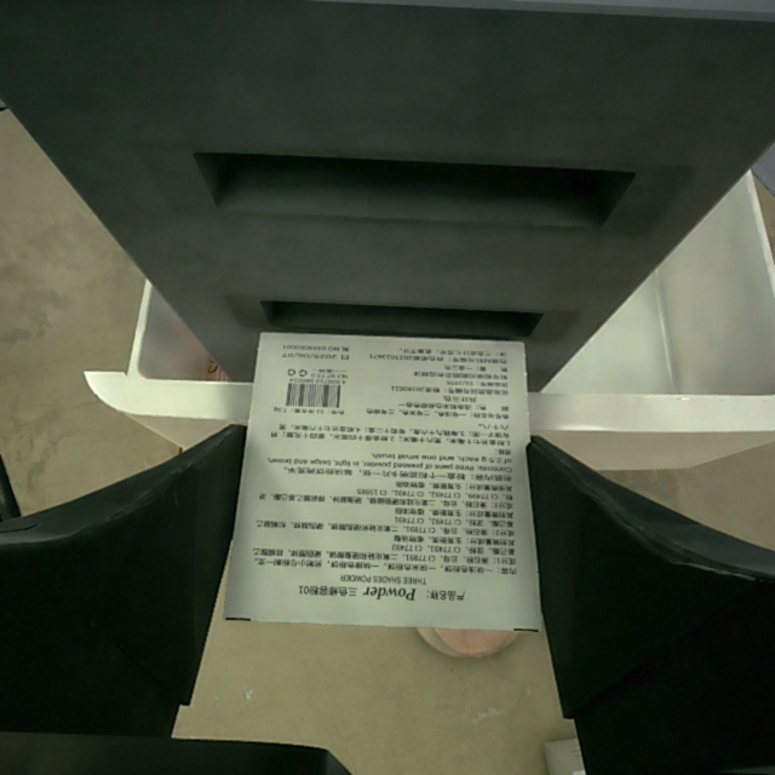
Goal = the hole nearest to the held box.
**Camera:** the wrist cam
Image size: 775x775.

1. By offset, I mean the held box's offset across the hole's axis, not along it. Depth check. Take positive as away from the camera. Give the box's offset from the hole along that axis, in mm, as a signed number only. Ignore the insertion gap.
+11
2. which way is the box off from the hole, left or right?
left
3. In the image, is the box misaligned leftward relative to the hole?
Yes
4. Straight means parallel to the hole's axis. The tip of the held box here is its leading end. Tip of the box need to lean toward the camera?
Yes
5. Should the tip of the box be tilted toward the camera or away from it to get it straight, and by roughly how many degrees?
Toward the camera, 2°
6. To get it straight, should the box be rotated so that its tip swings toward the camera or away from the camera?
Toward the camera
